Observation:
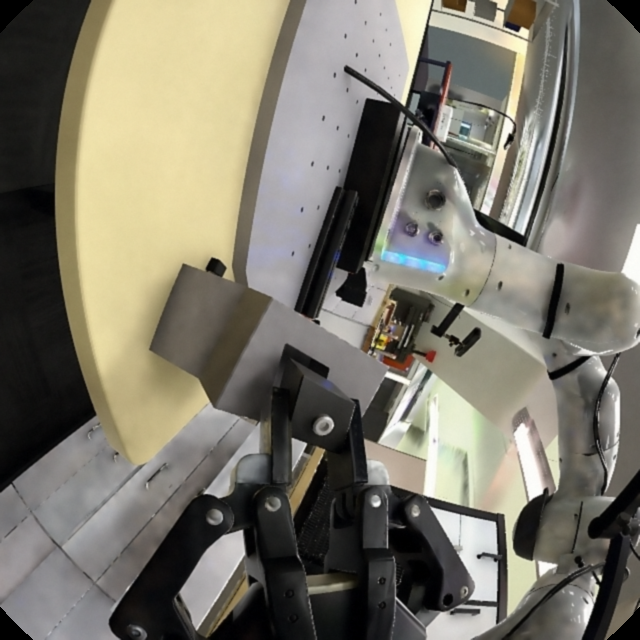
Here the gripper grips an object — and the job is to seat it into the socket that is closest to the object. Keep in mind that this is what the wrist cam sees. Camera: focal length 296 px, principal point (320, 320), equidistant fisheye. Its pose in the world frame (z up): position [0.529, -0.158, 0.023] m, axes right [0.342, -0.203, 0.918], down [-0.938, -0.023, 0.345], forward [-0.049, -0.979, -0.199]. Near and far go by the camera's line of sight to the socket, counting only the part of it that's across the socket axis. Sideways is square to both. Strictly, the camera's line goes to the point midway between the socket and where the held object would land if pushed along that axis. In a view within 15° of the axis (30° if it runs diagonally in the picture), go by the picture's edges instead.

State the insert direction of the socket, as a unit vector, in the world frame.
[0.00, -0.66, -0.75]
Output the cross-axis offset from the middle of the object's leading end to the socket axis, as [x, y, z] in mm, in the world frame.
[1.9, -0.7, 0.6]
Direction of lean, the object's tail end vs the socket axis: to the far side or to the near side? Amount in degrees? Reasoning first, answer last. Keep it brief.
Leading end at (305, 394)
20 mm back along its center line: (319, 413)
If it were straight, that would be at (331, 416)
The difference has a component of 9.3 px to the near side
At about 1.67 px/mm, that's 9.3 / 1.67 = 5.6 mm
Its tail end leans asin(5.6 / 20) = 16° that way, so its leading end points to the far side
Answer: 16° to the near side
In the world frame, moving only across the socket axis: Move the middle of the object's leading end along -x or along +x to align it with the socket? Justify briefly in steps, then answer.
Move toward the bottom of the picture ≈ -2.1 mm, along [-0.90, 0.32, -0.28]
Move to the far side ≈ 0.0 mm, along [-0.43, -0.68, 0.59]
x: -2.1 × -0.9 + 0.0 × -0.43 = 1.9 mm
Answer: +x
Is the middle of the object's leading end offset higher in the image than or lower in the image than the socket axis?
Lower
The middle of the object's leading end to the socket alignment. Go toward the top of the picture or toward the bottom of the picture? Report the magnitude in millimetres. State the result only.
2.1 mm up
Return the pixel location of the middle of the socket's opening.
(301, 385)
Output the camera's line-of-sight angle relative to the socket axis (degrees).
41
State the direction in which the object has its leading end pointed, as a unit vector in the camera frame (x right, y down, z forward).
[-0.32, -0.14, 0.94]
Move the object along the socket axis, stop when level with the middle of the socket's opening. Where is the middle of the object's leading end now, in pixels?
(298, 388)
